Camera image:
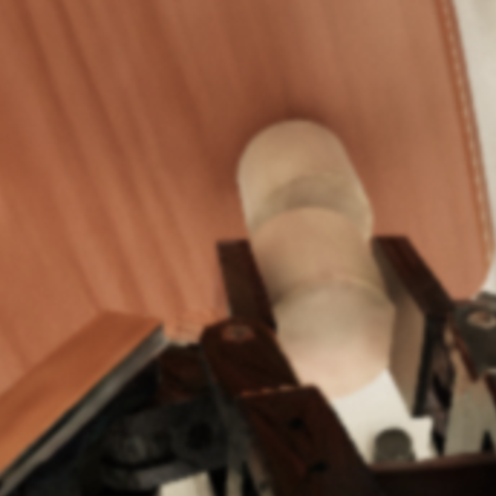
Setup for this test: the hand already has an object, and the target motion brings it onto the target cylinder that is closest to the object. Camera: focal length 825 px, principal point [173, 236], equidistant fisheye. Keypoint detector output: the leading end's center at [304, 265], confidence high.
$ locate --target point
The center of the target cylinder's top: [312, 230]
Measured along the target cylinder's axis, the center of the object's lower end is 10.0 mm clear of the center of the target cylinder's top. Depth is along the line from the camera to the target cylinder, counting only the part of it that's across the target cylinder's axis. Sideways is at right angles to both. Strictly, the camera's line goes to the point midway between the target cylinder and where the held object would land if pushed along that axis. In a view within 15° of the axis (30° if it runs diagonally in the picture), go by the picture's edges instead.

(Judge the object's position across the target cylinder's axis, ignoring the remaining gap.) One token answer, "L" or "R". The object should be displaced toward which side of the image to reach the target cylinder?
R
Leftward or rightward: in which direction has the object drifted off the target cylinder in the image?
Leftward
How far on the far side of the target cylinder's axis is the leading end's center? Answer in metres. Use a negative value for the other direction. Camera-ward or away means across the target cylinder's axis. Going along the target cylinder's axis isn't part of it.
0.002
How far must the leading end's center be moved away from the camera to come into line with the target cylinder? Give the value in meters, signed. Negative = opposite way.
-0.002
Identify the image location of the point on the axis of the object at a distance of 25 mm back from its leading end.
[326, 331]
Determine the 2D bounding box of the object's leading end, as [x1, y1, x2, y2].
[238, 206, 368, 319]
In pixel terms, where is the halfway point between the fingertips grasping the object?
[309, 279]
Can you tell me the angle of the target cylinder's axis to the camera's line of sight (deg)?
32 degrees
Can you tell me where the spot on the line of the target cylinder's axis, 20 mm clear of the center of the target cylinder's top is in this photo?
[329, 278]
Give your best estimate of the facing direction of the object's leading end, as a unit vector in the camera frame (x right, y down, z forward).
[-0.04, -0.48, 0.87]
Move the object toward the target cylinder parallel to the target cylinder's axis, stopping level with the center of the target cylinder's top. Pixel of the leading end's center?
[296, 241]
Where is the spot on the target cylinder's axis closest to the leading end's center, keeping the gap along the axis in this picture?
[320, 253]
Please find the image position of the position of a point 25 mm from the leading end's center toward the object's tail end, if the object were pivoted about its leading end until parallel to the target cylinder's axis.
[325, 335]
